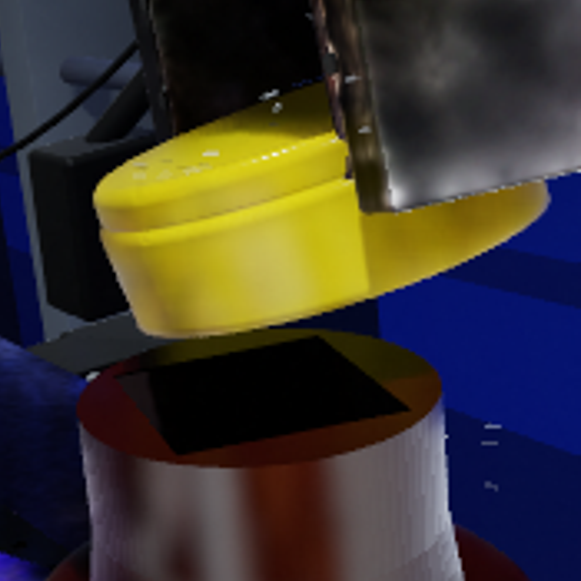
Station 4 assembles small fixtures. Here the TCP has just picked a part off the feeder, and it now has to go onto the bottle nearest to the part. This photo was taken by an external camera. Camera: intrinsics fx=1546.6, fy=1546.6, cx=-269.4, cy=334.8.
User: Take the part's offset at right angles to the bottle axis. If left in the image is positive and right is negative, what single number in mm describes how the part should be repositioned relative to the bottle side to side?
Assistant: +8.3 mm
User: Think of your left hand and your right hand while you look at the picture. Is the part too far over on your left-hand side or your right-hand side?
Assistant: It's too far over on the right-hand side.
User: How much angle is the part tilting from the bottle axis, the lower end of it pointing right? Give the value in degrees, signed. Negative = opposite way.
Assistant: 13
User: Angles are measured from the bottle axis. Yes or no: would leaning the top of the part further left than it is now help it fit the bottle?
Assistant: no
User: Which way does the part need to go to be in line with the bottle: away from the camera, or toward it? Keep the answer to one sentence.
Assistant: It needs to go toward the camera.
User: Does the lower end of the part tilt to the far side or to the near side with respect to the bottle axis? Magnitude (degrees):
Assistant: Near side, 6 degrees
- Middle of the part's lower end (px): [332, 258]
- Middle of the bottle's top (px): [252, 391]
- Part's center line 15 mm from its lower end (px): [283, 117]
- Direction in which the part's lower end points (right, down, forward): [0.37, 0.92, 0.13]
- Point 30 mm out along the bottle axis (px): [222, 81]
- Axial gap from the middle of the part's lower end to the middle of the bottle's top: 0.0075 m
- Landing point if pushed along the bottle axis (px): [337, 328]
